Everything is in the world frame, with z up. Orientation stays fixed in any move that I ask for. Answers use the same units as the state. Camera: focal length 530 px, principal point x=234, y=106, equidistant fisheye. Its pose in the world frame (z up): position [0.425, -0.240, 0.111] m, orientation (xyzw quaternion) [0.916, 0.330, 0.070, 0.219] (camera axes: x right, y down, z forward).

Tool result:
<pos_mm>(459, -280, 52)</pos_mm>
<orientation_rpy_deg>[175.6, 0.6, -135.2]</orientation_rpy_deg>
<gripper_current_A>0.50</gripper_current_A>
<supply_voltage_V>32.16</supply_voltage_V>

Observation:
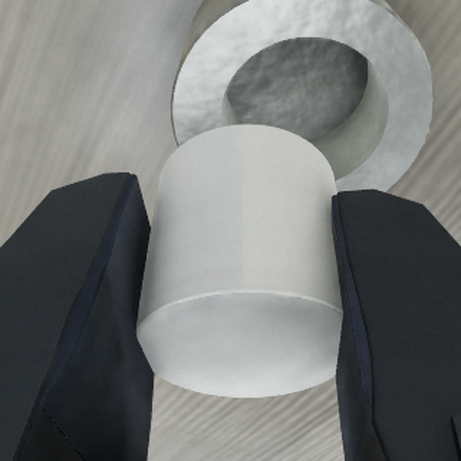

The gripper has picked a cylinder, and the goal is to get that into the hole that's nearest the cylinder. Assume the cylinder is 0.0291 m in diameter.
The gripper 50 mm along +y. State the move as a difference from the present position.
(0, 50, 0)

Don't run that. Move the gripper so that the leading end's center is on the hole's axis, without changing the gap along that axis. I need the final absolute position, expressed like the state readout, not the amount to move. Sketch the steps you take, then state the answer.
Now at (459, -280, 52)
Move by (3, 13, 0)
x: 459 + 3 = 462
y: -280 + 13 = -267
z: 52 + 0 = 52
Answer: (462, -267, 52)
